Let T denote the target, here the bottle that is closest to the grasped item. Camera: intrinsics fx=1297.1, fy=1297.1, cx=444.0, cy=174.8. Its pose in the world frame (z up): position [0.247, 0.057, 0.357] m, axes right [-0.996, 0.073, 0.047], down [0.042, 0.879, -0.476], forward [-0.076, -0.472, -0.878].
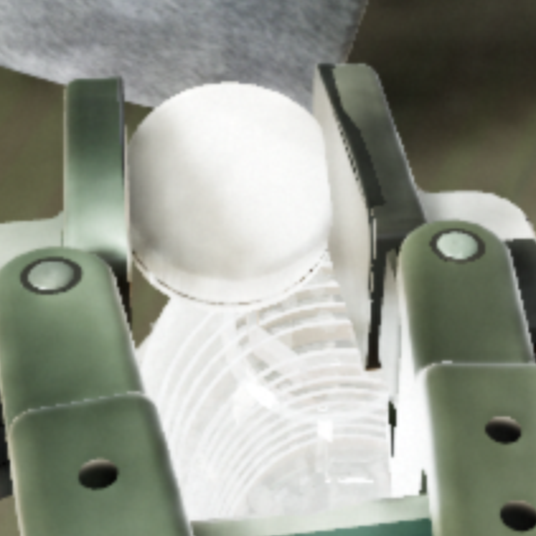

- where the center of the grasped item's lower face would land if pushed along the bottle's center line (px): (233, 229)
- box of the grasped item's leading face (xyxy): [120, 119, 335, 313]
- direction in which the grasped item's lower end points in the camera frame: [-0.18, 0.43, 0.89]
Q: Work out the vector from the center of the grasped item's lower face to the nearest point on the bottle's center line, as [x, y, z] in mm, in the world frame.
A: [-12.1, 9.5, 0.0]
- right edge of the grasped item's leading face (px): (334, 201)
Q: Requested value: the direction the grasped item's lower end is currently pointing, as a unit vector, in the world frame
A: [0.13, -0.06, -0.99]
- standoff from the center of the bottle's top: 5 mm
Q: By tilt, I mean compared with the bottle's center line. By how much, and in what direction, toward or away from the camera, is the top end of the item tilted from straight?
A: 4.3° toward the camera
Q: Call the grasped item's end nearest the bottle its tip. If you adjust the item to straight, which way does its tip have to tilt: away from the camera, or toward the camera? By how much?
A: Toward the camera, 4.3 degrees
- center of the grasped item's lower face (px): (229, 212)
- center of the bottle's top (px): (323, 288)
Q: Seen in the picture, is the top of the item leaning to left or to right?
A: right
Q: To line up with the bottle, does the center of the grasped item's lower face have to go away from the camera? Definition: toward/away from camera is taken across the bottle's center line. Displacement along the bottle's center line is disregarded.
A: no
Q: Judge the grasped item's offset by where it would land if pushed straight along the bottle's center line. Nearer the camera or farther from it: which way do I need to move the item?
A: Nearer the camera.
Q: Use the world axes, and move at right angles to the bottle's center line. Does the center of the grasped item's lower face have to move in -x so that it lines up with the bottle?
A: yes
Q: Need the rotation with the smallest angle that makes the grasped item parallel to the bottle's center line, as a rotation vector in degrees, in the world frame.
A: [3, 7, 0]
